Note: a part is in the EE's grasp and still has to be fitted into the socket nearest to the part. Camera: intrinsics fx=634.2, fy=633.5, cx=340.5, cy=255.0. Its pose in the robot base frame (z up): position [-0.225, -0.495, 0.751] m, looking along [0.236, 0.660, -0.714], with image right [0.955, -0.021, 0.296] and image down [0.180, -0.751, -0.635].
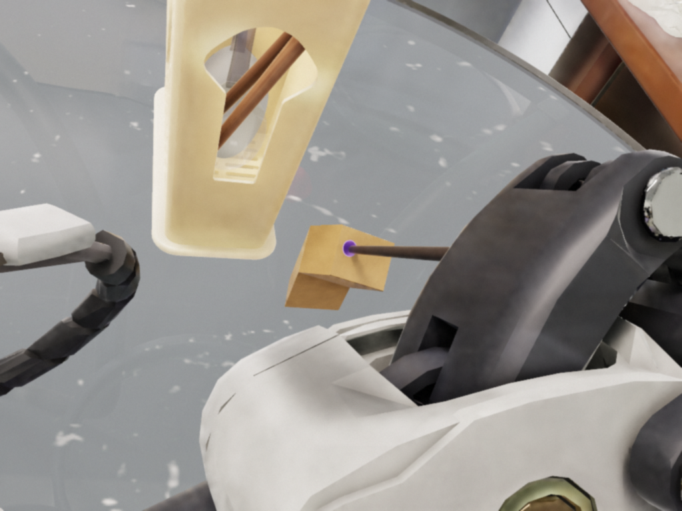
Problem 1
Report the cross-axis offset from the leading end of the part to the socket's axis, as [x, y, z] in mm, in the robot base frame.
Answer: [-0.6, 0.2, 0.4]
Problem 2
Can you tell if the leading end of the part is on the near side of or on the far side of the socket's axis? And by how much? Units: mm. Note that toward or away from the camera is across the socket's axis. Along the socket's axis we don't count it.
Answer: 0.6 mm to the far side
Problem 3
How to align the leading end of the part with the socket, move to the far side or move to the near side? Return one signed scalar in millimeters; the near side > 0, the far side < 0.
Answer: 0.6
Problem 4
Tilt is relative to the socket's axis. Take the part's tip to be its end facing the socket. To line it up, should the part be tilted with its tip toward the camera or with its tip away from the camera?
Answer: Tilt it 3° with its tip toward the camera.
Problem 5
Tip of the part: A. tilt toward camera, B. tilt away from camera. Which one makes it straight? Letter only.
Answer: A
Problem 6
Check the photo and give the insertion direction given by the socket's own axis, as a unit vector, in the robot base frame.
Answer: [-0.30, 0.59, -0.75]
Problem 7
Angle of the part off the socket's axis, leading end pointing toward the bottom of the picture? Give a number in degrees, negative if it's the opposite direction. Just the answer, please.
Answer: -1
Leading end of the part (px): (351, 249)
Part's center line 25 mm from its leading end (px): (381, 251)
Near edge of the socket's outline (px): (343, 248)
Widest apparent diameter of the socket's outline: 15 px
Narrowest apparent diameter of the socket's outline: 13 px
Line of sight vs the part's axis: 30°
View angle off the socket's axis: 32°
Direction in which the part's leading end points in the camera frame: [-0.48, -0.03, 0.88]
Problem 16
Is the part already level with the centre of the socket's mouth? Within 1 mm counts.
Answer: Yes
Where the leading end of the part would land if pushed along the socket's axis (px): (350, 249)
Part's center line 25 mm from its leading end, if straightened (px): (383, 250)
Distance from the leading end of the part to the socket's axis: 0.8 mm
